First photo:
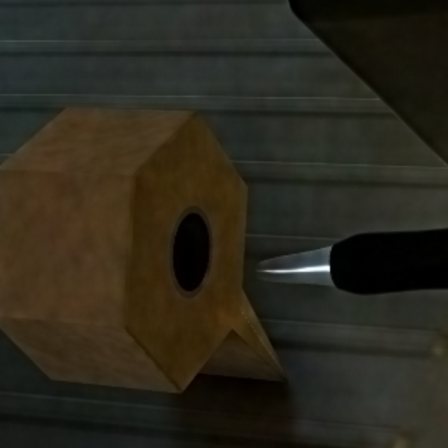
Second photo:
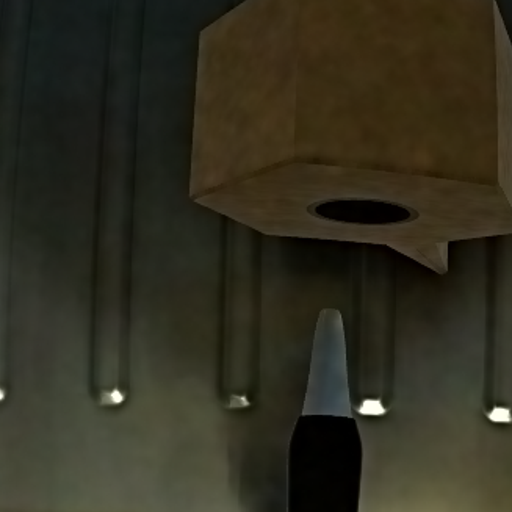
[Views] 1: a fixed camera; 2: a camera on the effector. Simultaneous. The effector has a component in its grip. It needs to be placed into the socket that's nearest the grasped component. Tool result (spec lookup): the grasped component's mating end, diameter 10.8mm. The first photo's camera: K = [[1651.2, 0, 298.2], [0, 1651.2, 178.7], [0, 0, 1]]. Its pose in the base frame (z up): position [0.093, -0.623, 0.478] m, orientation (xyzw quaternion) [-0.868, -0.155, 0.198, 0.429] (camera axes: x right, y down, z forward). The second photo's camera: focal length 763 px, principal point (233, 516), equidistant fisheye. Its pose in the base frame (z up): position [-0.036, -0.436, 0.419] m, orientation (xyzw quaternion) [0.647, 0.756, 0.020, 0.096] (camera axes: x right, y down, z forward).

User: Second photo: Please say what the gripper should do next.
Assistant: Swing the component's rear end 8° further from the camera, pivoting on its leading end. Shift the component 4.2 mm to the right. Then guide it straight in.
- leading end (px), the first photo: (258, 270)
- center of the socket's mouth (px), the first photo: (191, 252)
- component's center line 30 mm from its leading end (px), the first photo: (415, 260)
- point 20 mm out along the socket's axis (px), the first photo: (292, 258)
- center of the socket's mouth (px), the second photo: (362, 212)
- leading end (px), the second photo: (330, 310)
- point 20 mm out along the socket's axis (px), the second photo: (357, 344)
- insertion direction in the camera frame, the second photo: [0.05, -0.99, -0.16]
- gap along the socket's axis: 15.2 mm
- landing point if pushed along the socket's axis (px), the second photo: (334, 210)
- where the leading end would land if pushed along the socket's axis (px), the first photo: (182, 265)
